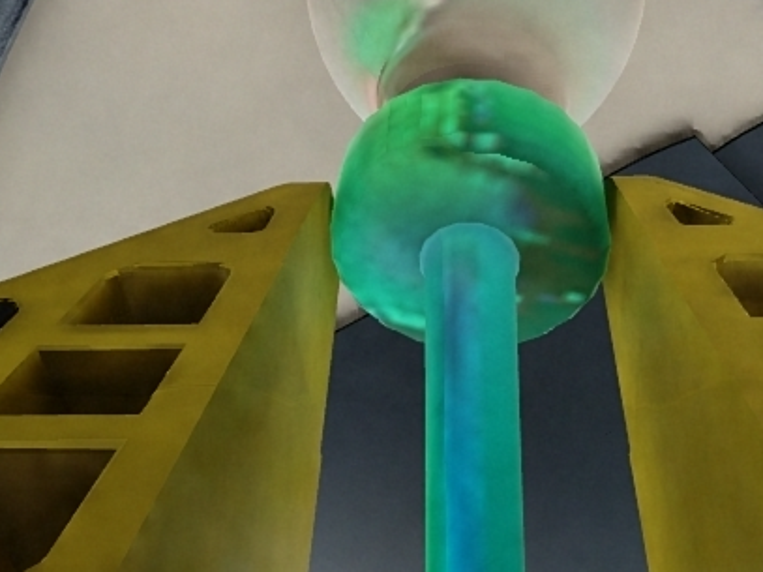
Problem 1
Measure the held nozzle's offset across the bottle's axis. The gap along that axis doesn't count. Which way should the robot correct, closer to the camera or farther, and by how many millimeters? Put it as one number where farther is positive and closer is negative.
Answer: +1.6 mm

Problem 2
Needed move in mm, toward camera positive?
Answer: -1.6 mm
